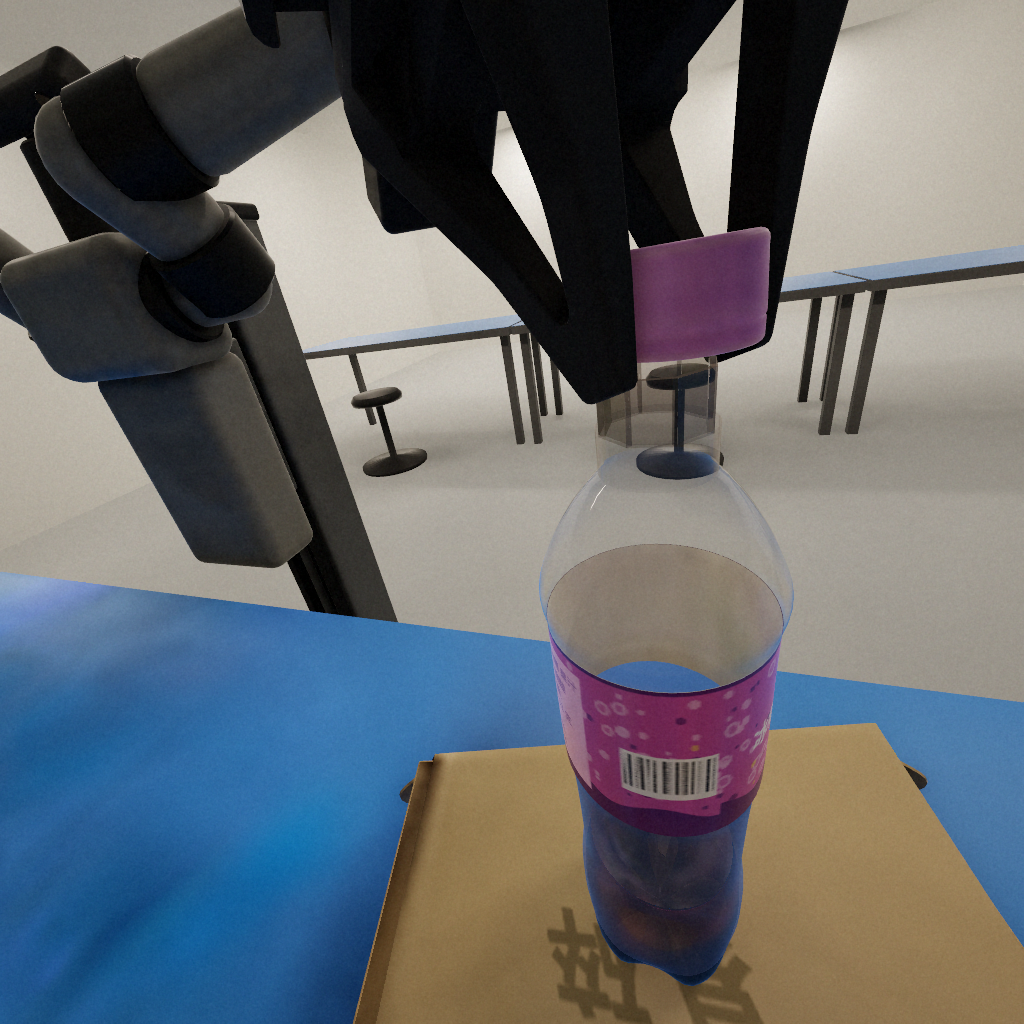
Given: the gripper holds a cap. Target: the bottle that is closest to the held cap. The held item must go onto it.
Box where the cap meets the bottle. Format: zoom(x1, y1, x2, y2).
zoom(490, 130, 840, 480)
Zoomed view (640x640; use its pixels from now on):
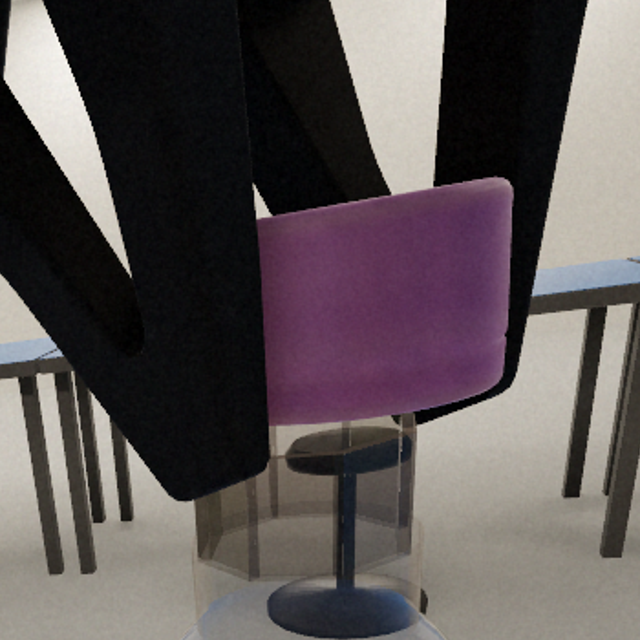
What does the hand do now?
Shift the cap 3.5 mm left and 3.8 mm farther from the camera. Then push it straight on.
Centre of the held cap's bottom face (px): (336, 392)
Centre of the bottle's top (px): (302, 431)
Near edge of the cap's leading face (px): (339, 423)
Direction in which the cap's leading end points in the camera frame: [0.15, 0.87, 0.46]
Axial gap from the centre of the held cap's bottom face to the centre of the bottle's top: 4.4 mm
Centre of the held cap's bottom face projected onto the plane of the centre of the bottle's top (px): (336, 436)
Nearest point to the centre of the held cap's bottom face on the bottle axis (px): (301, 389)
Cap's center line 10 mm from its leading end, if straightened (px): (337, 286)
